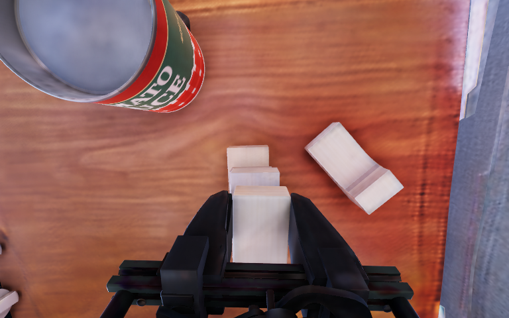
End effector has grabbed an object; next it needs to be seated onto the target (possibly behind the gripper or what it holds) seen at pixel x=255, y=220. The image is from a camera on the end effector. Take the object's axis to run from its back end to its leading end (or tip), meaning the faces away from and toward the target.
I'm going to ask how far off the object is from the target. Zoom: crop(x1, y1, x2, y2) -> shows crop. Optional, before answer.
crop(150, 108, 360, 318)
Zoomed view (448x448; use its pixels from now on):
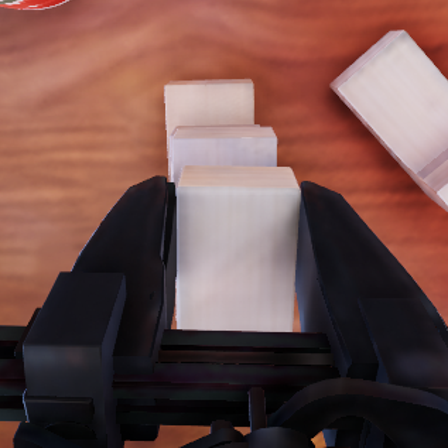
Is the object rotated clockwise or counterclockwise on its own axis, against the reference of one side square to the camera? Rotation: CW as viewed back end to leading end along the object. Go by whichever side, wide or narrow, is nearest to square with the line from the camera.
Clockwise
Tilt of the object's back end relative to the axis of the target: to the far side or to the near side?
Far side
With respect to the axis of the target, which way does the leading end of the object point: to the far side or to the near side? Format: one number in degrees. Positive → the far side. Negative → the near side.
-3.7
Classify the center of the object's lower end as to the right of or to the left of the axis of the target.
Right
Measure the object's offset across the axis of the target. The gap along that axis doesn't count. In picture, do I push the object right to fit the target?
No
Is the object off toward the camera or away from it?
away
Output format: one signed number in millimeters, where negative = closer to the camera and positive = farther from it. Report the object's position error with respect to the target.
6.6
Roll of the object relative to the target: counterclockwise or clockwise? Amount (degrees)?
1.7° clockwise
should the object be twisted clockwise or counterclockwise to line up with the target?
counterclockwise
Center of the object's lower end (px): (234, 266)
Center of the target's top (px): (225, 240)
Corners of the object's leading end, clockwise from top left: (181, 164), (292, 166), (282, 357), (183, 355)
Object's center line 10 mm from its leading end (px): (235, 288)
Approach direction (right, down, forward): [0.02, -0.16, 0.99]
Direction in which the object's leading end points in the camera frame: [0.01, -0.23, 0.97]
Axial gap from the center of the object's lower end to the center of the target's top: 2.1 mm
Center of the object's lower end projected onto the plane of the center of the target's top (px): (234, 262)
